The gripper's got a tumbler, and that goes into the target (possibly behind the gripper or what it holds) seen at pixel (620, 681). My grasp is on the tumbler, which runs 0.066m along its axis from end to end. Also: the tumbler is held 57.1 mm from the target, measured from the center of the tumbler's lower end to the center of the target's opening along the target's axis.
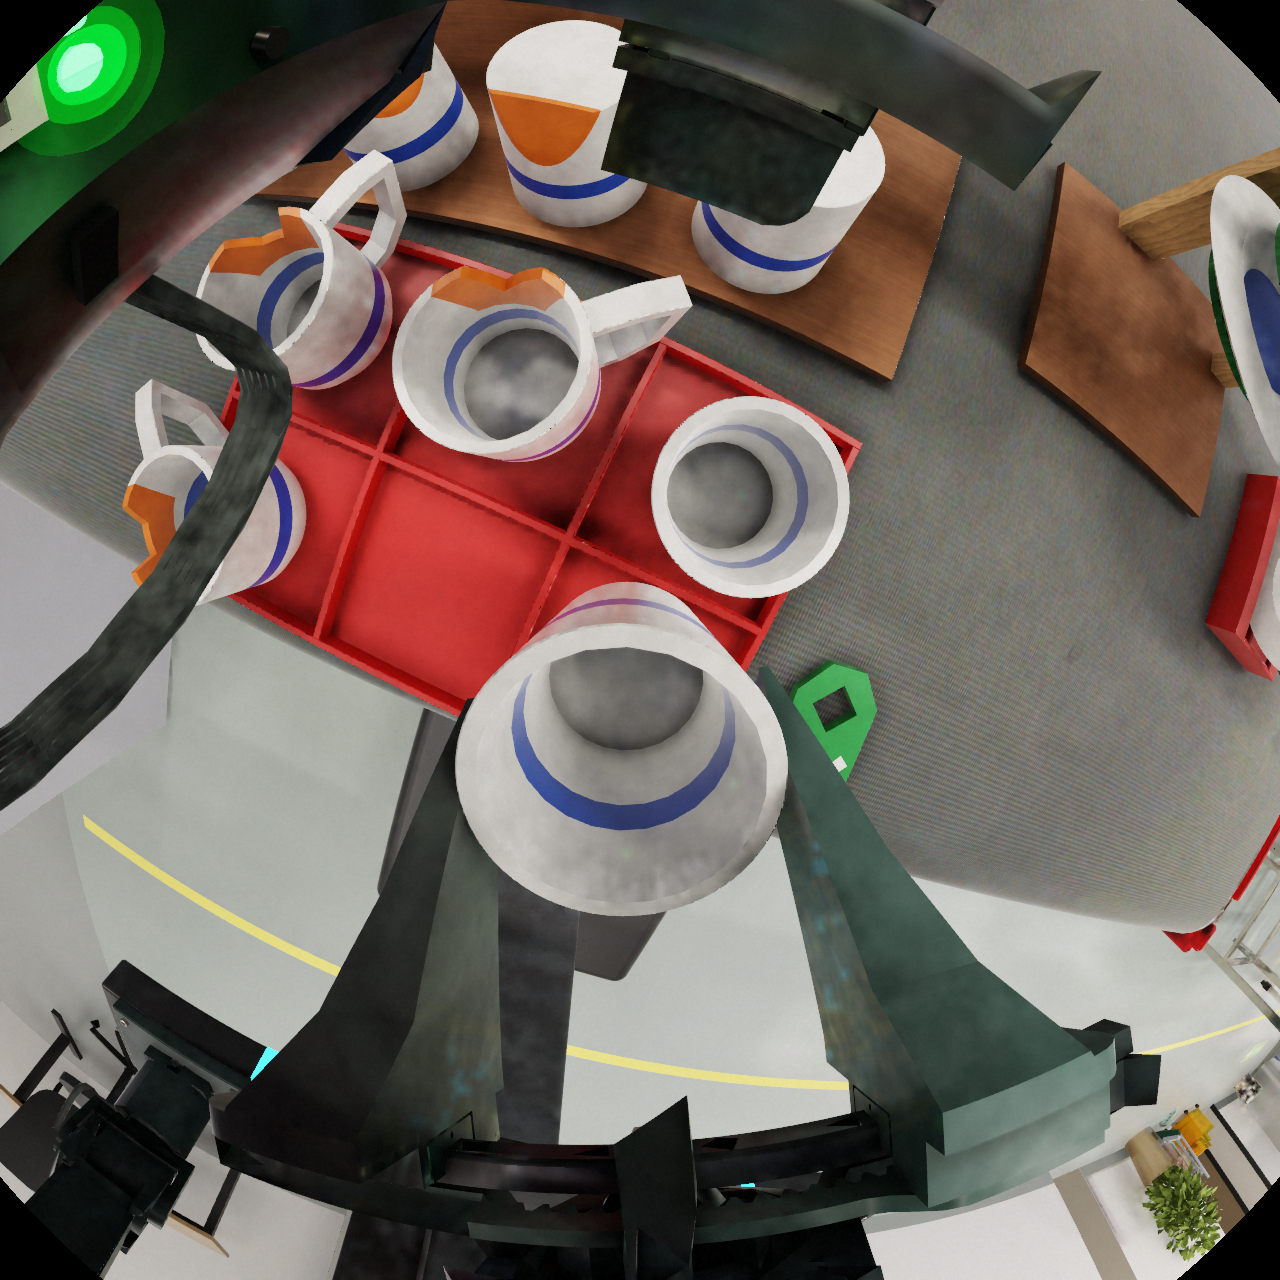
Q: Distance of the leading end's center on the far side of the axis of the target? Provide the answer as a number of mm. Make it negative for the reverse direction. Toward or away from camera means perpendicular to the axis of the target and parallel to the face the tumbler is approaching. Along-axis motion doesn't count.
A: -24.0
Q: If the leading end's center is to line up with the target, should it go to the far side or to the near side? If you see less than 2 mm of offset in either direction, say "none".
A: far side
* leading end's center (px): [626, 665]
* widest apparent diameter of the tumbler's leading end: 168 px
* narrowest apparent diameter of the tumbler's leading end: 160 px
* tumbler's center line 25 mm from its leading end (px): [625, 698]
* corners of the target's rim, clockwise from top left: [568, 544], [758, 634], [665, 800], [489, 724]
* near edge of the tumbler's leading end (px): [629, 581]
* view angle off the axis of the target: 19 degrees
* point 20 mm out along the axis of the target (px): [619, 701]
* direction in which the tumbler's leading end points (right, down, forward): [-0.01, -0.25, 0.97]
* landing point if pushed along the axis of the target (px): [627, 617]
